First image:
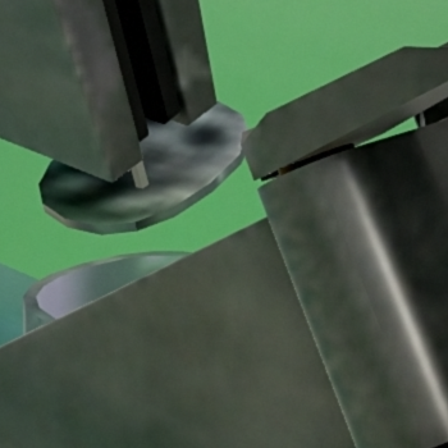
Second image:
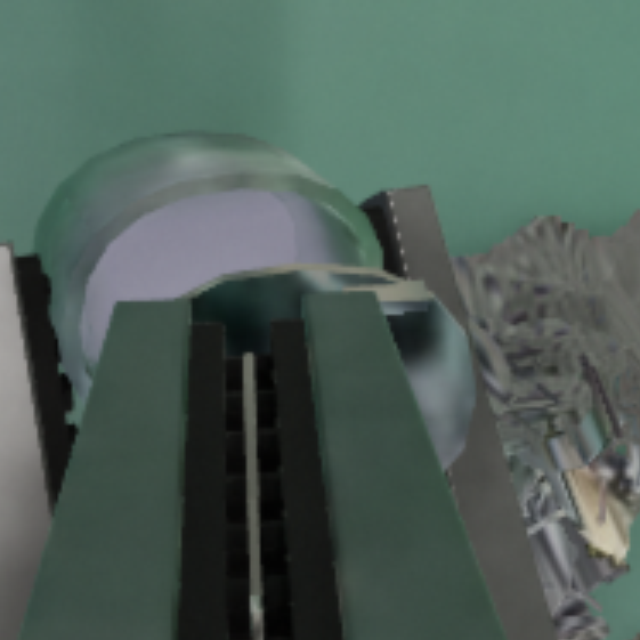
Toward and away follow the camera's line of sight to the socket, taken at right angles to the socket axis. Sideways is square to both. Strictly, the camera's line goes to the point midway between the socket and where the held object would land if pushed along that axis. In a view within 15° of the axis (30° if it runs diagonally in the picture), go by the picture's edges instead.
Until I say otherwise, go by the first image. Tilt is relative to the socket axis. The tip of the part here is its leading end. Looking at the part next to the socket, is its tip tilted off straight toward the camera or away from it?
Its tip is tilted off away from the camera.
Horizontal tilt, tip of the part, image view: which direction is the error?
Right
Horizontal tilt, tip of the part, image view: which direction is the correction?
Left
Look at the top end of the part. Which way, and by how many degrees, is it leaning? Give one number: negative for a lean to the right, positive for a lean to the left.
+13°
